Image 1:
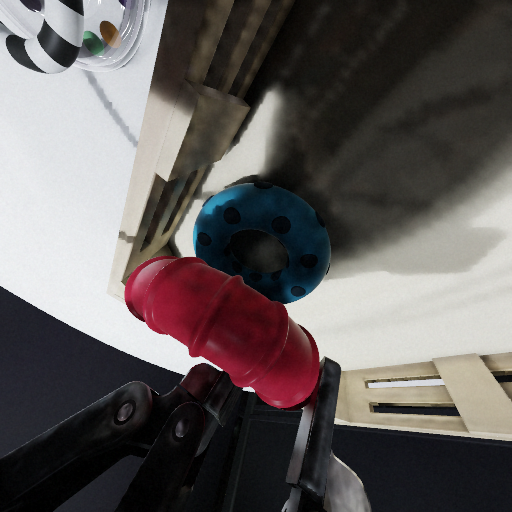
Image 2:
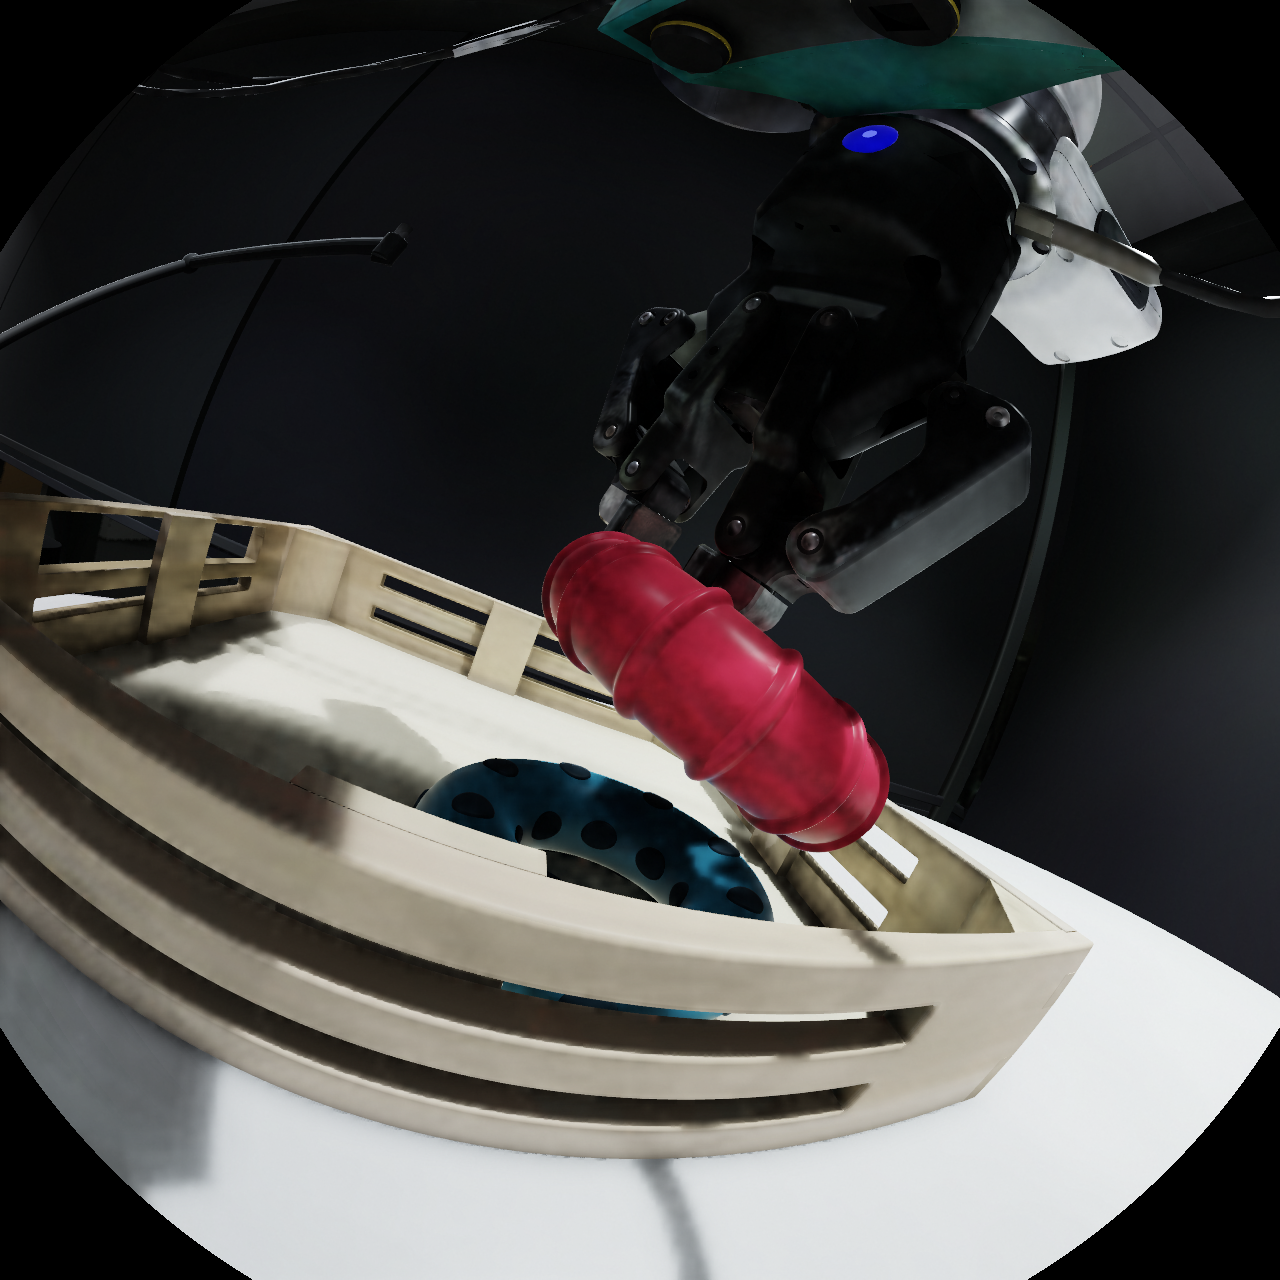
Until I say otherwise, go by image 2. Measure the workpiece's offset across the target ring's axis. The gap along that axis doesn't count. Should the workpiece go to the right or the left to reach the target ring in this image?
The left

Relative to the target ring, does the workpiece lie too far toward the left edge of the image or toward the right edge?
It lies too far toward the right edge.

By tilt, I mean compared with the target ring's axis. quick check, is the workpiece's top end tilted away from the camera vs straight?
yes

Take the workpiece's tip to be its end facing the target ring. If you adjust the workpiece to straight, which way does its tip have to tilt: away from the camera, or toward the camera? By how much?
Away from the camera, 5 degrees

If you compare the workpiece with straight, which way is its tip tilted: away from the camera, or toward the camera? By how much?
Toward the camera, 5 degrees

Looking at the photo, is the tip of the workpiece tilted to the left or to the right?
To the left.

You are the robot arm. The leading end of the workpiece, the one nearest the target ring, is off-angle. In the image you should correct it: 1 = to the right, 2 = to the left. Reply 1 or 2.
1

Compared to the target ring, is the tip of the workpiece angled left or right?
Left.

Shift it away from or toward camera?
Toward
